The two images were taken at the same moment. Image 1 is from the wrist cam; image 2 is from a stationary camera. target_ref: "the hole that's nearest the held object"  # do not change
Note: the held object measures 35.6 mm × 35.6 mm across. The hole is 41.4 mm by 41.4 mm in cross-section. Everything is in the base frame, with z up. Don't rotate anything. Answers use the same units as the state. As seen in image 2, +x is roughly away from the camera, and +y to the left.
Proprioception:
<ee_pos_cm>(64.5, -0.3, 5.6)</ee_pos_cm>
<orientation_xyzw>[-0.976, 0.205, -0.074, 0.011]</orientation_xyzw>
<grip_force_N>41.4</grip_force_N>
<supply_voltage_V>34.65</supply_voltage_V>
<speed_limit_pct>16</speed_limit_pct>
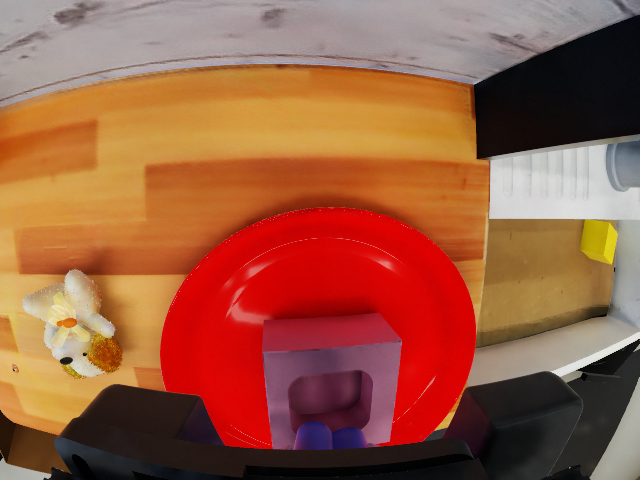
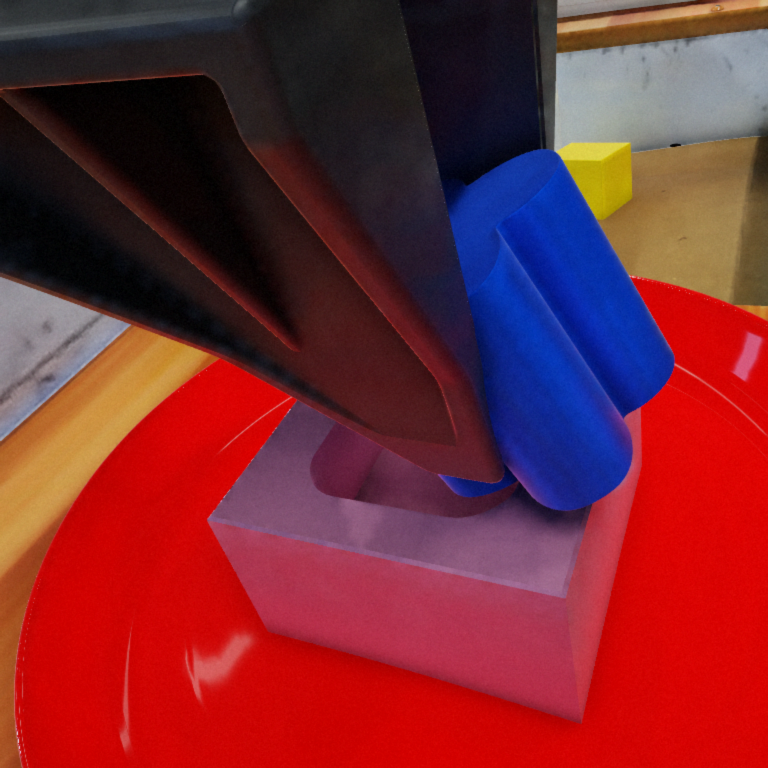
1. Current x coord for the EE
64.5
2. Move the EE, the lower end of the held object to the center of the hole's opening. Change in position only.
(1.3, 2.2, -0.9)
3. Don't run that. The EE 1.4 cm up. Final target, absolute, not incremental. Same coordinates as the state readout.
(64.5, -0.3, 7.0)
